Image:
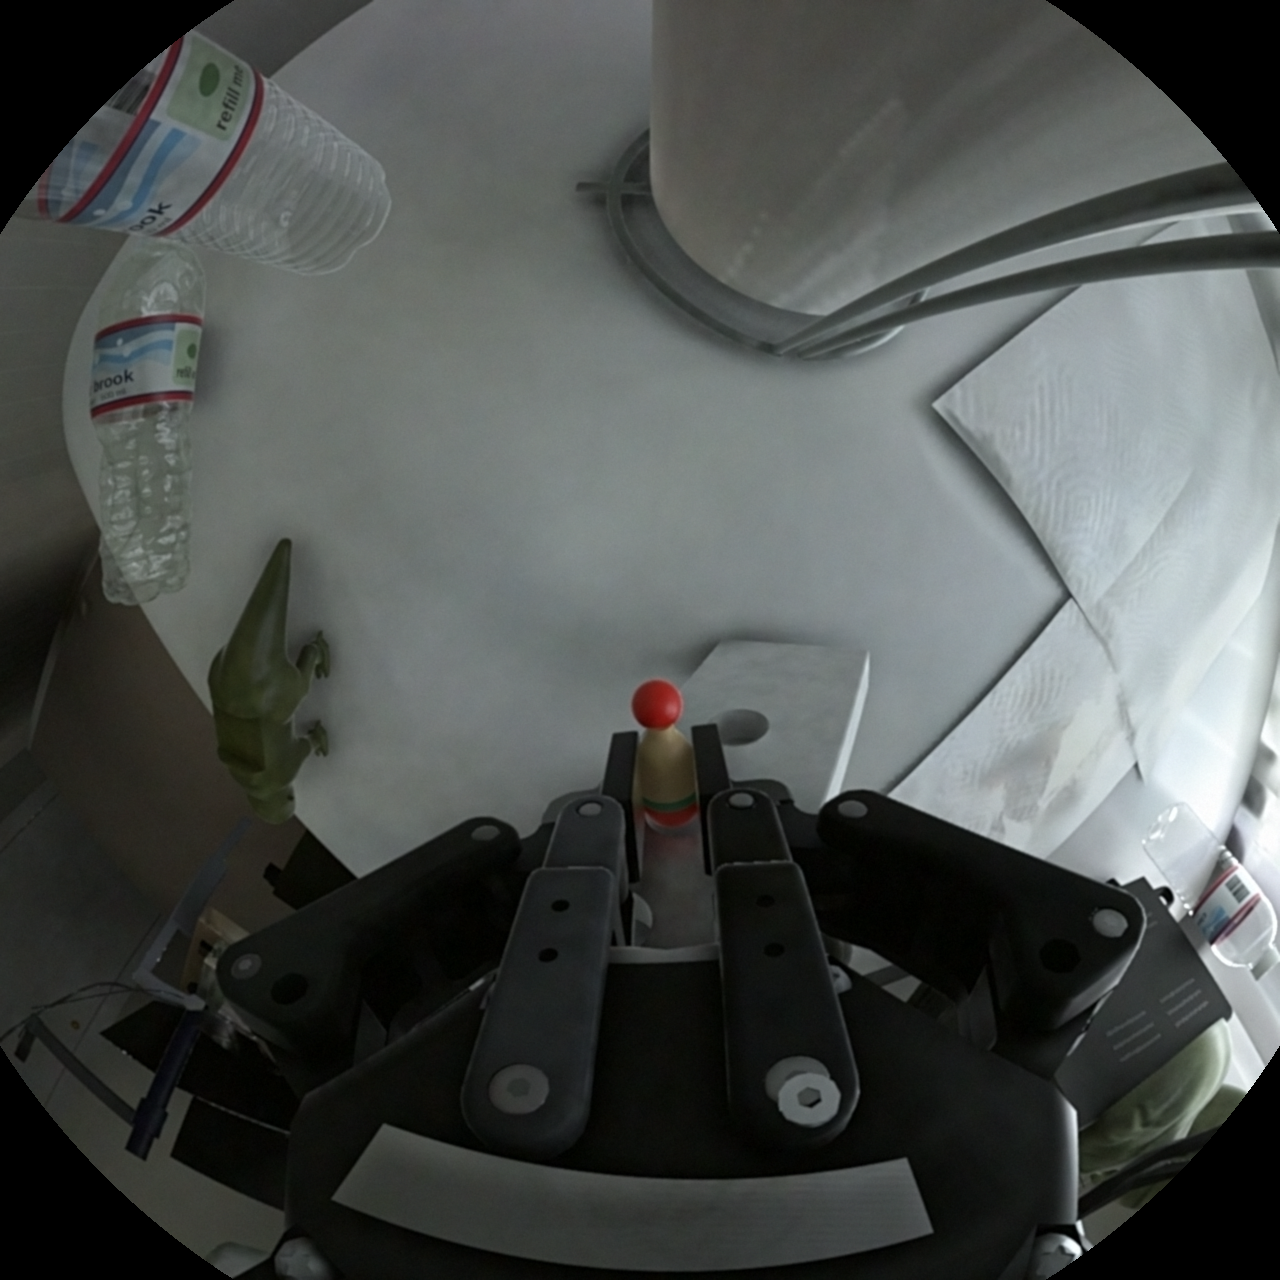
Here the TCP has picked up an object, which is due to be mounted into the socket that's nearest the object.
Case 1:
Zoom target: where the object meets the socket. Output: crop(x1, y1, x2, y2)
crop(540, 570, 820, 850)
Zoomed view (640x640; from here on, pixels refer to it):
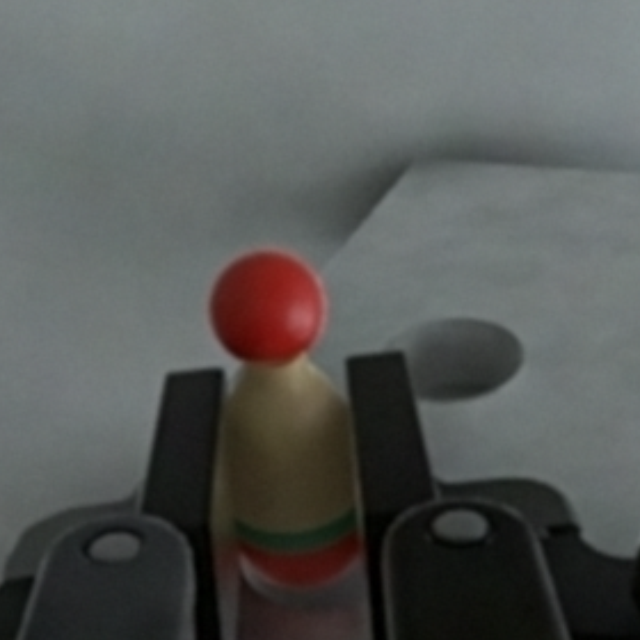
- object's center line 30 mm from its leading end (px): (271, 342)
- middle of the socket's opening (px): (329, 546)
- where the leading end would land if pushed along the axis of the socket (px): (306, 559)
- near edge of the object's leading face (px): (311, 594)
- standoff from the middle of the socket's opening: 0.8 mm
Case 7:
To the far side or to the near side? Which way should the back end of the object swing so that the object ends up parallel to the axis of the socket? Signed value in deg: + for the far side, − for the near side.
1
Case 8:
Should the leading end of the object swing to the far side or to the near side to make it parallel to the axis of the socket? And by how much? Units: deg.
near side, 1°
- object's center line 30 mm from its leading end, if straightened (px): (268, 339)
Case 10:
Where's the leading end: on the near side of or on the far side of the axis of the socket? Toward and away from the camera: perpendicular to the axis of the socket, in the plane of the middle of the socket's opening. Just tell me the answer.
near side
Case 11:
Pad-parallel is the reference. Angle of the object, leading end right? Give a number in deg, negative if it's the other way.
2
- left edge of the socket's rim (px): (240, 560)
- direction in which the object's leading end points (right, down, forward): [0.15, 0.90, 0.41]
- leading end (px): (305, 554)
